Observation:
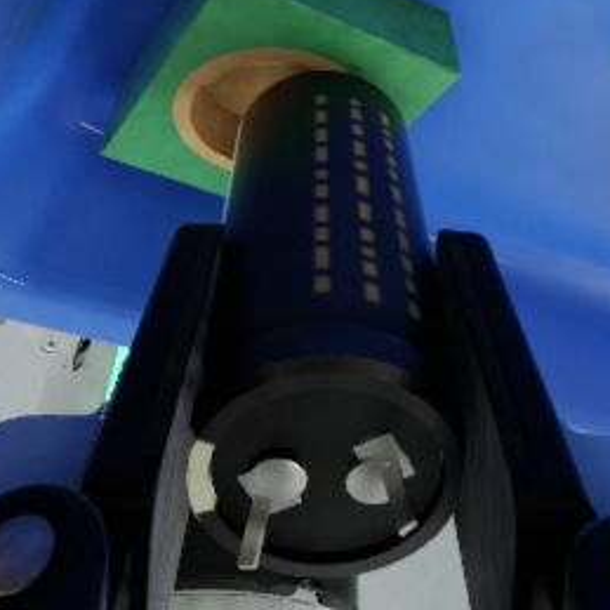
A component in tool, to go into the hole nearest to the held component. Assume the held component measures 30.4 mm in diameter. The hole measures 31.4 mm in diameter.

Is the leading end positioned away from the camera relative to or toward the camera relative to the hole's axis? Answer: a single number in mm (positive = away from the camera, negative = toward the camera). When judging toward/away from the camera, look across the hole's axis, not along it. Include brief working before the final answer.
Leading end at (322, 143), hole at (273, 118)
Gap along the axis ≈ 6.7 mm
Pushed straight in, it lands at (322, 111)
Its miss has a component of 8.5 px toward the camera
Scale that way ≈ 3.45 px/mm
Offset = 8.5 / 3.45 = 2.5 mm
=> -2.5
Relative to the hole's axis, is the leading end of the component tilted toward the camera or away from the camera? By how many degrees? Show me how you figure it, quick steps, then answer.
If it were straight, the component would be seen about 55° from end-on
It's seen about 38° from end-on
Its back end leans 55 - 38 = 17° toward the camera, so its leading end points away from the camera
=> 17° away
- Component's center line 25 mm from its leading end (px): (324, 260)
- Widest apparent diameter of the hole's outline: 167 px
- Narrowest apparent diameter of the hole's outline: 107 px
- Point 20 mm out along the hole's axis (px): (265, 223)
